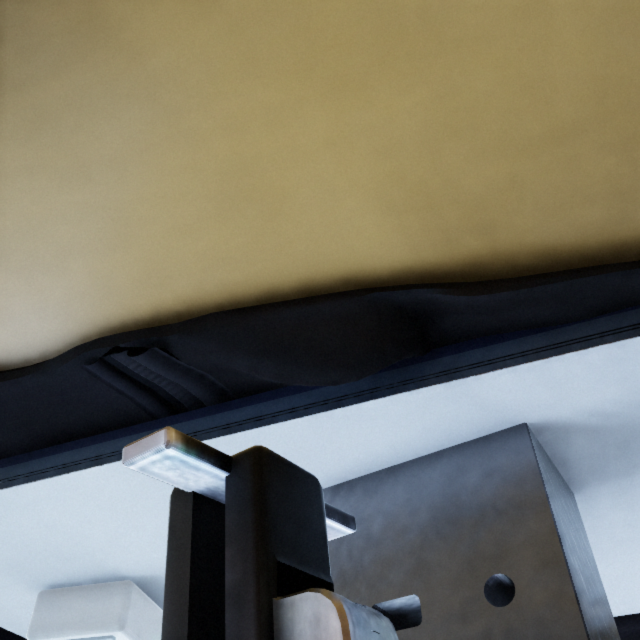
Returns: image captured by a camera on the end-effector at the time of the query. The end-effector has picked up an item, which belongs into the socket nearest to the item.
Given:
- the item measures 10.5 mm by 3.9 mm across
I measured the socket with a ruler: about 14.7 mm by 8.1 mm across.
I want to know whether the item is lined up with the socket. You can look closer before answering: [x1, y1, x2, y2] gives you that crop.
[240, 350, 530, 640]
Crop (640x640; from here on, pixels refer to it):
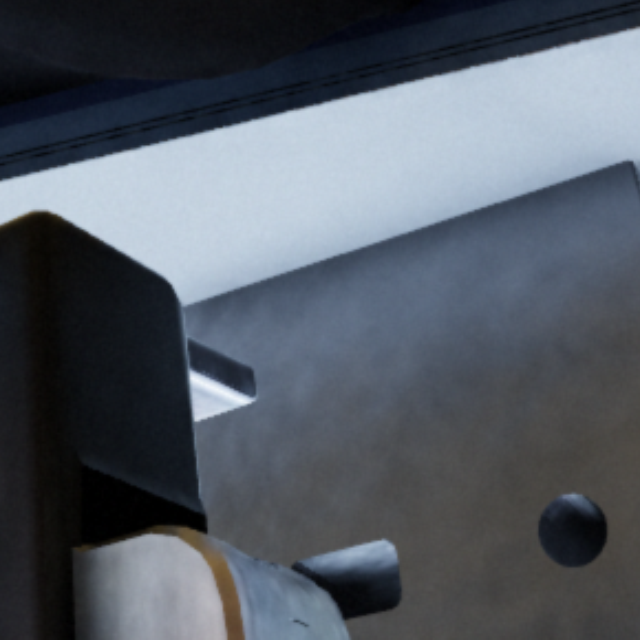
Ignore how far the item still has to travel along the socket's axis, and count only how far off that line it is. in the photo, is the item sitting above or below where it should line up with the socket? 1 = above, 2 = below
1
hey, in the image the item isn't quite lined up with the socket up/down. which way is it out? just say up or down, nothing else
up
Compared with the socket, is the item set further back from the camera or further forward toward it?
Further forward
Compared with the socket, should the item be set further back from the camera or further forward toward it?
Further back
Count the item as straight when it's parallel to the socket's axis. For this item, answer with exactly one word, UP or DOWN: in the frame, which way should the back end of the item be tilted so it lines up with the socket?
UP
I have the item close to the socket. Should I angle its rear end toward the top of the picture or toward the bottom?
Top
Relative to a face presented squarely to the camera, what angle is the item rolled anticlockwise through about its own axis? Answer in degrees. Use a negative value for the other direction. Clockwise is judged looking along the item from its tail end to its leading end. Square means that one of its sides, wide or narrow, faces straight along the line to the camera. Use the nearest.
36
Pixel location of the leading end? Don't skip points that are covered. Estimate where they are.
(214,398)
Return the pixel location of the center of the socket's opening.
(343,584)
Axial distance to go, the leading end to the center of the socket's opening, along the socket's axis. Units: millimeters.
45 mm
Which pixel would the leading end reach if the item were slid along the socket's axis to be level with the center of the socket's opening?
(405,538)
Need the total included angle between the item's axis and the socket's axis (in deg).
8 degrees
